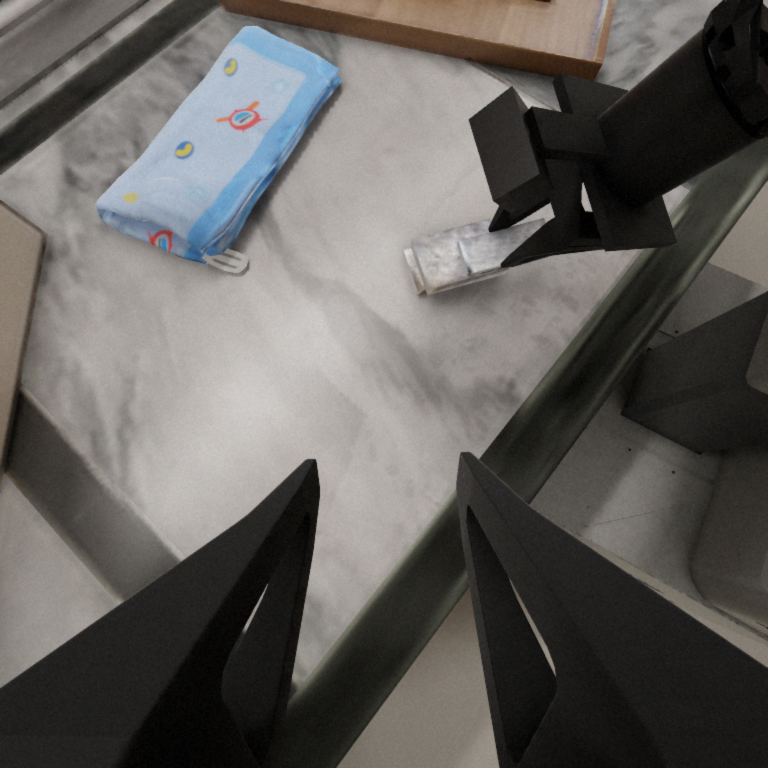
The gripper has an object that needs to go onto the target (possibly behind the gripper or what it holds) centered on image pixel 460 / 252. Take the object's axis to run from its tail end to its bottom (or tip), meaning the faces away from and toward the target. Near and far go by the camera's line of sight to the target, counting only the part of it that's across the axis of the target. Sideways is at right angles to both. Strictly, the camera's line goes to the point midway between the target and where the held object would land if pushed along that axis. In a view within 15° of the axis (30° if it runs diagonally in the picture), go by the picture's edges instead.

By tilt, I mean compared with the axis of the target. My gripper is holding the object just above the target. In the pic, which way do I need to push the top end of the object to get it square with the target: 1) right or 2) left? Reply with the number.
2
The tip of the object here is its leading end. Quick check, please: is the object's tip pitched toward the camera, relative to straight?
No
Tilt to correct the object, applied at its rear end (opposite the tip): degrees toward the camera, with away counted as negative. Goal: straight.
-9°
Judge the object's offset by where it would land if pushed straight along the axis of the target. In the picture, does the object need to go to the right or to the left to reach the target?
It needs to go to the left.
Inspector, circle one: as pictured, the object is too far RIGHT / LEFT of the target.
Right
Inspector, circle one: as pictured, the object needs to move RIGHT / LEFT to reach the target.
Left
